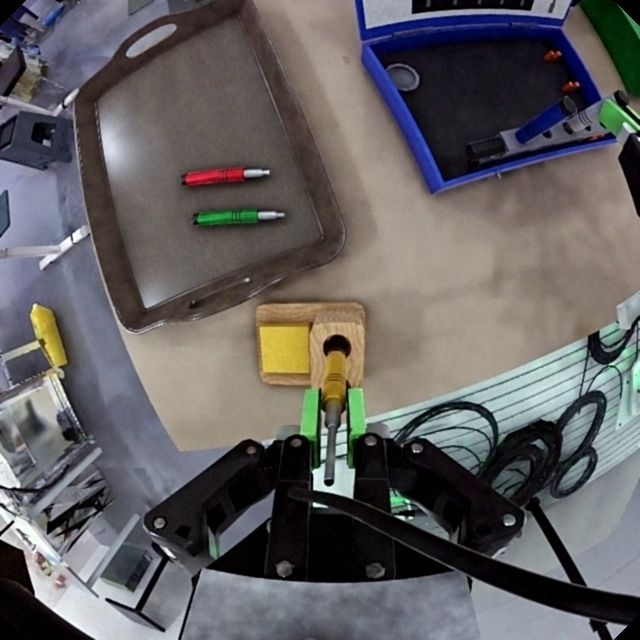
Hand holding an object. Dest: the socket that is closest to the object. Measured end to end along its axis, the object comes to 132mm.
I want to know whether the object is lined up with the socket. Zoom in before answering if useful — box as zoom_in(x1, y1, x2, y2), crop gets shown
zoom_in(310, 290, 410, 390)
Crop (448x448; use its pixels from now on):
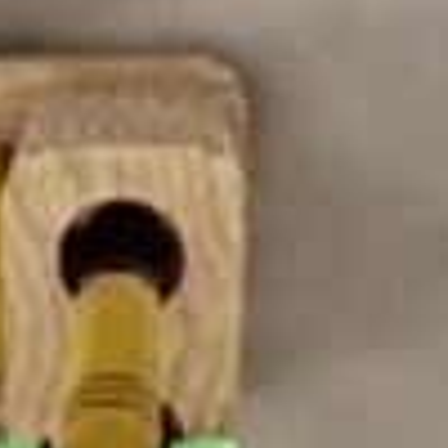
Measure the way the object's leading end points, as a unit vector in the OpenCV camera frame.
[0.07, -0.24, 0.97]
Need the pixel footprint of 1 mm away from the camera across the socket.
5.0
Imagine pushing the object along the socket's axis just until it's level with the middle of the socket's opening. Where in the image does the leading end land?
[122, 241]
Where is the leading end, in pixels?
[119, 293]
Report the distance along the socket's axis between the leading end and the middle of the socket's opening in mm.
Can't tell exactly from this far: roughly 5 to 31 mm. A closer look would help.
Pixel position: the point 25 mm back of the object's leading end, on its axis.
[115, 352]
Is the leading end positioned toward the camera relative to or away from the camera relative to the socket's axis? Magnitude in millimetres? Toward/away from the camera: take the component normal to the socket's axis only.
3.7 mm toward
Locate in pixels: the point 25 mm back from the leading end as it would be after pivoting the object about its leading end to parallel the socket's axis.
[115, 350]
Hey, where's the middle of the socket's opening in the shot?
[121, 260]
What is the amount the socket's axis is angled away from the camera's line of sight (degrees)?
19
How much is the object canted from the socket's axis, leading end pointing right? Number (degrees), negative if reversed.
0
